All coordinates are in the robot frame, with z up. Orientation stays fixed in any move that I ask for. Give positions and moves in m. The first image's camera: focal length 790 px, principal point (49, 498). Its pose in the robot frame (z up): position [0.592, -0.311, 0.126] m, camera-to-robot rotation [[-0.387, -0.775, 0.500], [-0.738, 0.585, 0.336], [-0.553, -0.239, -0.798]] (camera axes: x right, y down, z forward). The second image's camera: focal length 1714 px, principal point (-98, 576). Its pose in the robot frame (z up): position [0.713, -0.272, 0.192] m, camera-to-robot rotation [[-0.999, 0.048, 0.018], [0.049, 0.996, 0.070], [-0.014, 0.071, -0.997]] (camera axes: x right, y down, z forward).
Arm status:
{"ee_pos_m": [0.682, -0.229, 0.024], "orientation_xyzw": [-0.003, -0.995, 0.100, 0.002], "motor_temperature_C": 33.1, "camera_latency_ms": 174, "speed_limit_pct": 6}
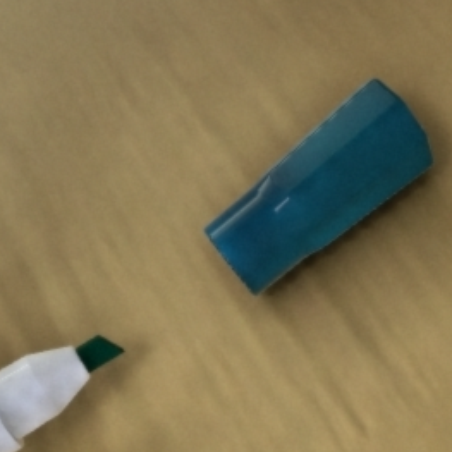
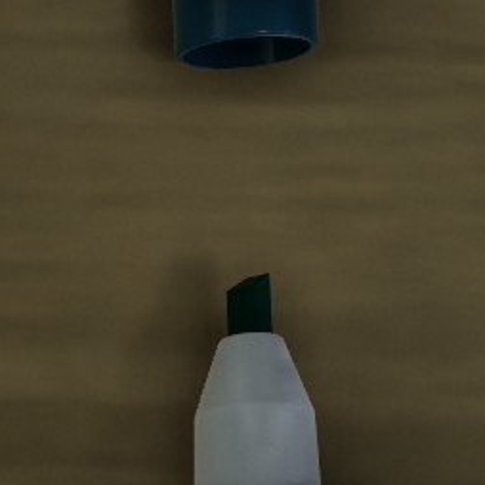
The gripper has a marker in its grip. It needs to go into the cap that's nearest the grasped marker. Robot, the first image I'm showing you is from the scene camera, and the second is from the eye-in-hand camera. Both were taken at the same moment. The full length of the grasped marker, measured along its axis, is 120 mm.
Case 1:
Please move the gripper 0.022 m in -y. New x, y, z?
[0.682, -0.251, 0.024]
